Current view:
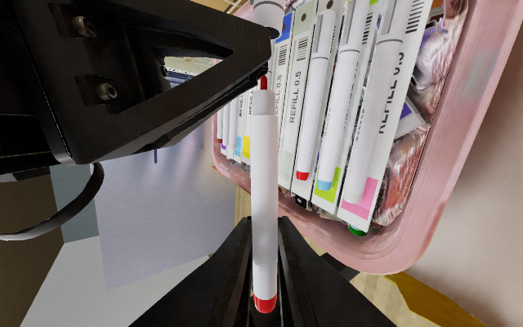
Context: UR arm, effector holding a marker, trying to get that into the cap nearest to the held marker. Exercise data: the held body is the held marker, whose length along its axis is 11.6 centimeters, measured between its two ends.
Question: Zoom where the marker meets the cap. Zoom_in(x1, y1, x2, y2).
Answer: zoom_in(190, 0, 380, 190)
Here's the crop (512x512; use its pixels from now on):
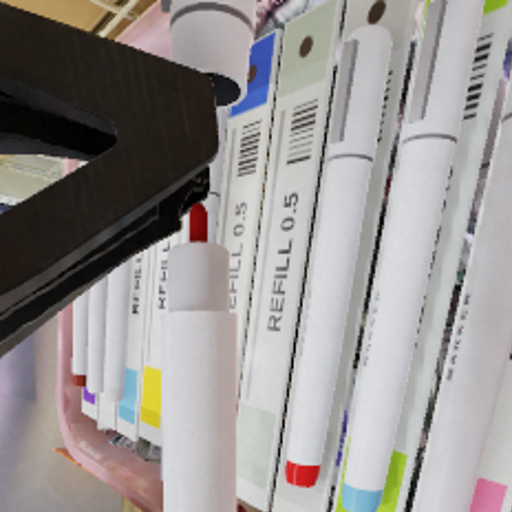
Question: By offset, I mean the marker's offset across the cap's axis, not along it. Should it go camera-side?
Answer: No.
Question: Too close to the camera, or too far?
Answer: Too close.
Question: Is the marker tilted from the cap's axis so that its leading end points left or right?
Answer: Left
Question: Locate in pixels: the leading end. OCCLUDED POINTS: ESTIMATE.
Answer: [198, 203]
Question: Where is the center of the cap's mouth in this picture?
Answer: [207, 90]
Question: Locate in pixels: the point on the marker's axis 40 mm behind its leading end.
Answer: [199, 443]
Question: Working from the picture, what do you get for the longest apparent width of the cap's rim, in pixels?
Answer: 68 px
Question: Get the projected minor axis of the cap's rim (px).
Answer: 35 px
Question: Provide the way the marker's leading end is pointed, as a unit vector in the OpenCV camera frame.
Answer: [-0.01, -0.99, -0.15]
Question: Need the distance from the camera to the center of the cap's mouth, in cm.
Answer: 10.2 cm
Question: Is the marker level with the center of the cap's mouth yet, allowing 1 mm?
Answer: No
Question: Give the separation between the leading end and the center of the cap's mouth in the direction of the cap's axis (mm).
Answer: 19.4 mm
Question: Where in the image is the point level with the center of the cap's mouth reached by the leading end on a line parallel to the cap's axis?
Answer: [208, 70]
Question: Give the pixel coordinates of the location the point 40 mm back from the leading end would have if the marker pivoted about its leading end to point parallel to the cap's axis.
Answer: [180, 440]
